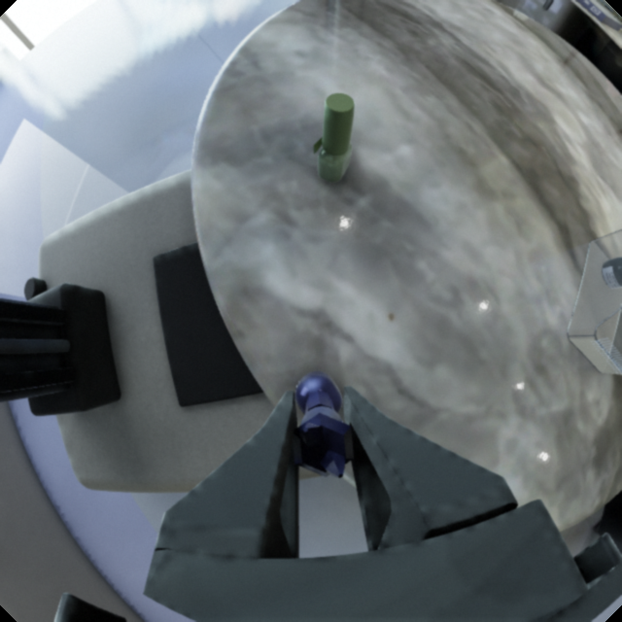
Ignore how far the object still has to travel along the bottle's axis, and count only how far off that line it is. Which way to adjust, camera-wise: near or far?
Near.
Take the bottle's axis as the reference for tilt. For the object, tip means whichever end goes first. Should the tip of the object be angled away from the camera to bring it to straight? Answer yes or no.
no
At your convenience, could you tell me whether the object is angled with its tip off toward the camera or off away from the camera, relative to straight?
Away
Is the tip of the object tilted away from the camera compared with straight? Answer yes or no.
yes
